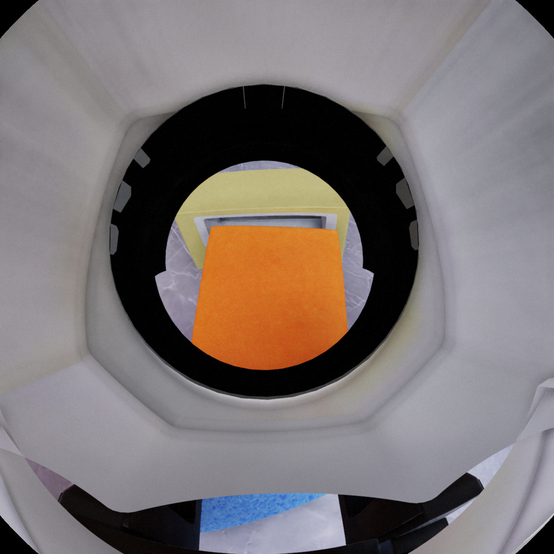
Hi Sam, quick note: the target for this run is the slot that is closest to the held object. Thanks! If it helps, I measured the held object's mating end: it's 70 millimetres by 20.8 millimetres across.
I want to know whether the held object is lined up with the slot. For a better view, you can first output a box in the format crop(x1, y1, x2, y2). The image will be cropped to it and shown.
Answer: crop(180, 170, 420, 410)
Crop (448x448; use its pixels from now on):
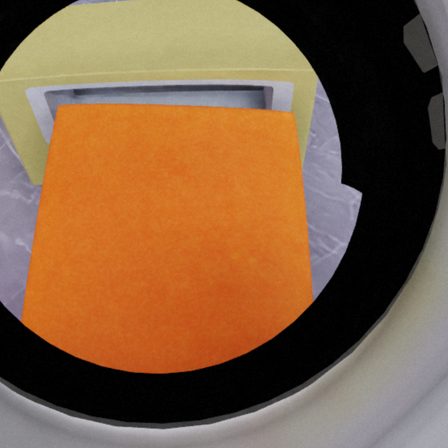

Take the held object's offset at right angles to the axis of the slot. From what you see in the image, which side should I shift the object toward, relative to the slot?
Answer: The left

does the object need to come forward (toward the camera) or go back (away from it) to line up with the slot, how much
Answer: back, 1 mm

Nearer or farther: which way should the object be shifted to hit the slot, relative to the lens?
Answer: Farther

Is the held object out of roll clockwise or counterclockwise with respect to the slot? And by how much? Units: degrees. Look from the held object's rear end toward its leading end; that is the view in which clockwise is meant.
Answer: 5.8° clockwise

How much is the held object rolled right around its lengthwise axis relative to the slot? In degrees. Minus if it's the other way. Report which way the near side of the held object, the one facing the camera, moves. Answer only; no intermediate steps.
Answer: 5.8

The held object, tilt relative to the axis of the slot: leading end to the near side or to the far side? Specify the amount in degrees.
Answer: 7.8° to the near side

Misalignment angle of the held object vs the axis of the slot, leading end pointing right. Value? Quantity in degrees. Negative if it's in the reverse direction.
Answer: -2.2

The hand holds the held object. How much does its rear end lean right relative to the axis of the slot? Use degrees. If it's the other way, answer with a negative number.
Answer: 2.2

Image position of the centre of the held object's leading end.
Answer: (176, 123)

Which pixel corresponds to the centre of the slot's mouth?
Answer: (158, 112)

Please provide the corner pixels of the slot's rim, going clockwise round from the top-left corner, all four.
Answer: (42, 90), (273, 84), (269, 136), (60, 139)

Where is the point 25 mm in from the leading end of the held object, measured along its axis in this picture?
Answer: (173, 194)

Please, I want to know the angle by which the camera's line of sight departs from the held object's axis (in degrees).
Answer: 51.5

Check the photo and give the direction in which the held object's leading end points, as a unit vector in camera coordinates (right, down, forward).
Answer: [0.03, -0.87, 0.49]

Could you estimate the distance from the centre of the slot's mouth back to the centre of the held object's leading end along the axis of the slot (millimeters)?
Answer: 5

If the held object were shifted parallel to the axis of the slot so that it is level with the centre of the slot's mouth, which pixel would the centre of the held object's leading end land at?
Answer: (177, 112)

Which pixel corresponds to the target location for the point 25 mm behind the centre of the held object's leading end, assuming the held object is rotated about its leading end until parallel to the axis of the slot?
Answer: (170, 187)
